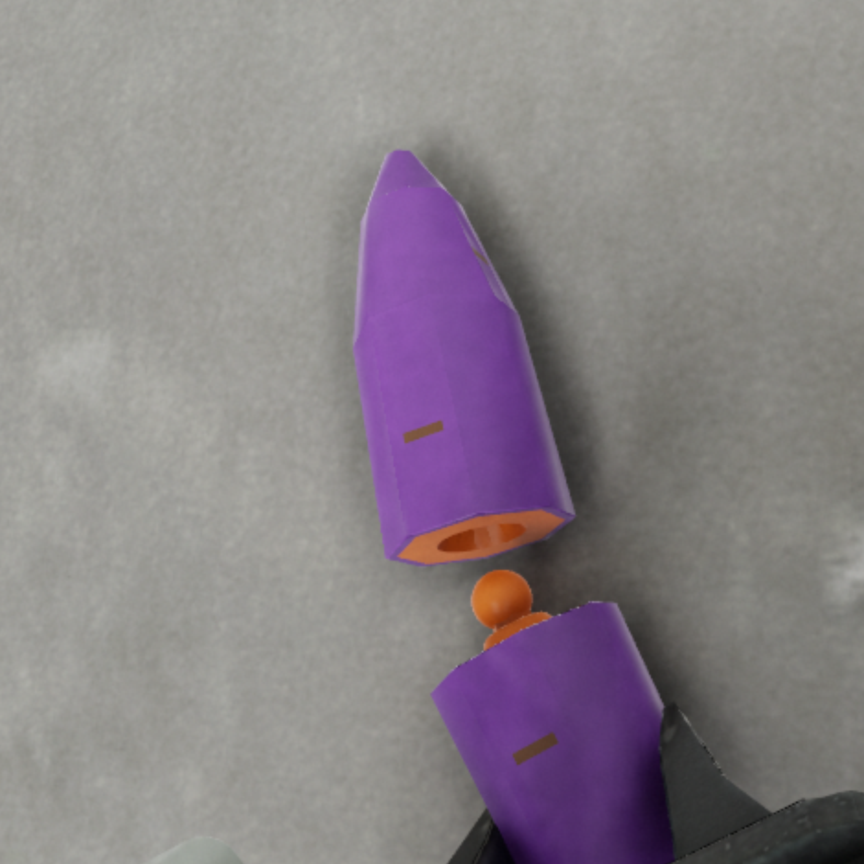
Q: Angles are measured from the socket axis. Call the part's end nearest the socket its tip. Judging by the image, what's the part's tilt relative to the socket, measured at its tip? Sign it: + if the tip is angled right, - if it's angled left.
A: -13°
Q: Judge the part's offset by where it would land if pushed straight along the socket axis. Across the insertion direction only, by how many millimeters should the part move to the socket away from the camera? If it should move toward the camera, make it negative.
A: +7.3 mm
